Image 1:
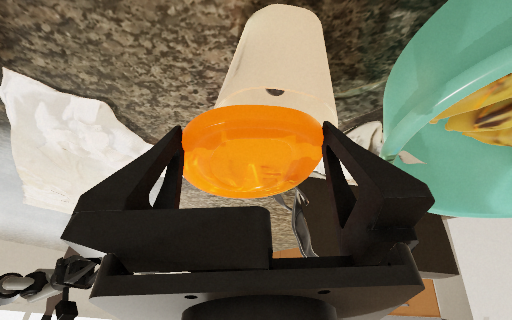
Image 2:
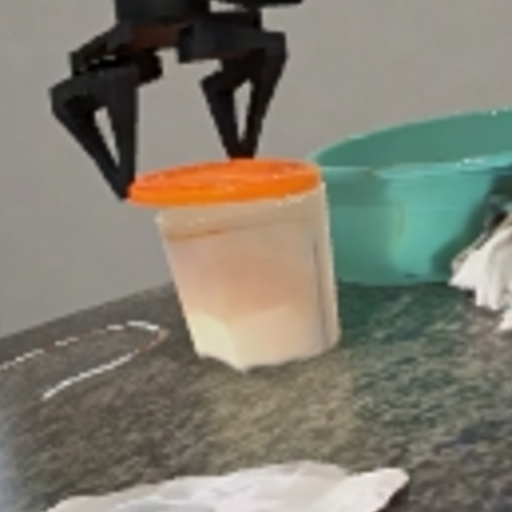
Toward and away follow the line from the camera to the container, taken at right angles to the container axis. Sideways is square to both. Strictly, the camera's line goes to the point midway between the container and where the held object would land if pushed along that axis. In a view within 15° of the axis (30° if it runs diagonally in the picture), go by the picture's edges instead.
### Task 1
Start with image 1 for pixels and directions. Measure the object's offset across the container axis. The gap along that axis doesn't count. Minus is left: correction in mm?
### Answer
12.8 mm
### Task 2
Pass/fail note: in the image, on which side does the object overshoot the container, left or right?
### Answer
Left
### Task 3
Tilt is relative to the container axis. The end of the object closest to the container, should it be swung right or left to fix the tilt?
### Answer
It should be swung right.
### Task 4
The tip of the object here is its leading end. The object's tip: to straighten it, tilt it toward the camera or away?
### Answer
Away, by 4°.
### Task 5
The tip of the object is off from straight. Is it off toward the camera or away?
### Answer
toward
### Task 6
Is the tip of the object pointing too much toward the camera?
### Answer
Yes
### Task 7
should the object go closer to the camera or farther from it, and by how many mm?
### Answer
closer to the camera, 4.3 mm
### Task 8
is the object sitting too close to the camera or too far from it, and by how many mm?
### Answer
too far from the camera, 4.3 mm
